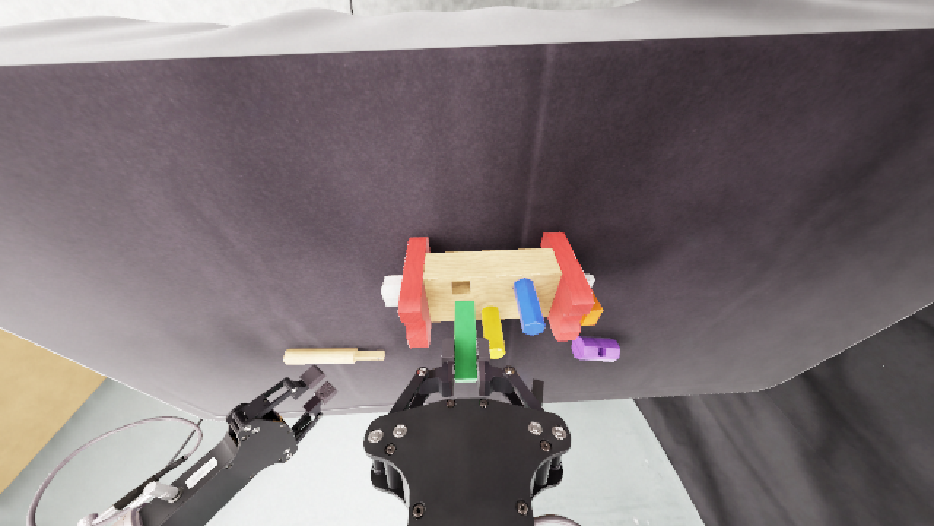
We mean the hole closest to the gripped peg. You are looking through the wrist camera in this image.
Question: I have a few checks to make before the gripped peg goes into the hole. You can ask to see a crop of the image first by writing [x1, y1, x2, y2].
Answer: [400, 250, 550, 400]
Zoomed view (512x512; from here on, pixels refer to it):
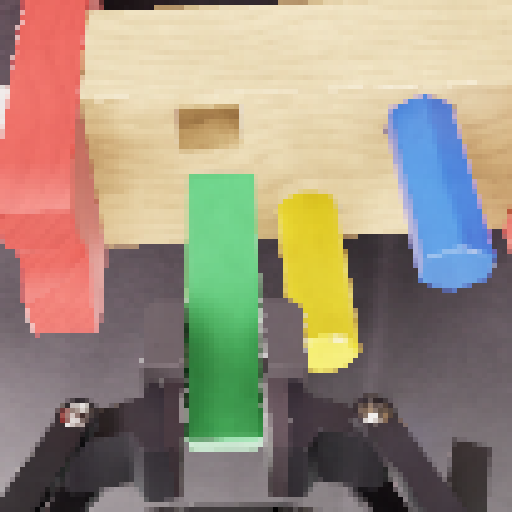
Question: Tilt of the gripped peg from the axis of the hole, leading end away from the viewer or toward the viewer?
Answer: Toward
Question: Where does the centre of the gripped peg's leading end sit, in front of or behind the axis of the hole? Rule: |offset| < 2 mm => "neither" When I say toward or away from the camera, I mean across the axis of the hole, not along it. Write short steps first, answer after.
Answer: Leading end at [221, 184], hole at [208, 129]
Gap along the axis ≈ 15.9 mm
Pushed straight in, it lands at [218, 129]
Its miss has a component of 0.9 px away from the viewer
Scale that way ≈ 2.79 px/mm
Offset = 0.9 / 2.79 = 0.3 mm
=> neither
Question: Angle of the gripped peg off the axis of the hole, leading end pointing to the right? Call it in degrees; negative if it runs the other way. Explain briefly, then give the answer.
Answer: Leading end at [221, 184]
50 mm back along its center line: [224, 423]
If it were straight, that would be at [232, 401]
The difference has a component of 8.0 px to the left
At about 5.27 px/mm, that's 8.0 / 5.27 = 1.5 mm
Its back end leans asin(1.5 / 50) = 2° that way, so its leading end points to the right
=> 2
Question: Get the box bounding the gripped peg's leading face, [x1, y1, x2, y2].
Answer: [186, 170, 255, 196]
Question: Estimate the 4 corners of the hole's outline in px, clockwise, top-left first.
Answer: [173, 108], [241, 105], [241, 149], [177, 152]
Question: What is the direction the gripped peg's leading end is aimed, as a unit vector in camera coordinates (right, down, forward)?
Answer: [-0.02, -0.86, 0.51]
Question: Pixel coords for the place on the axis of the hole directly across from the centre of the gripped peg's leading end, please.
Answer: [210, 183]
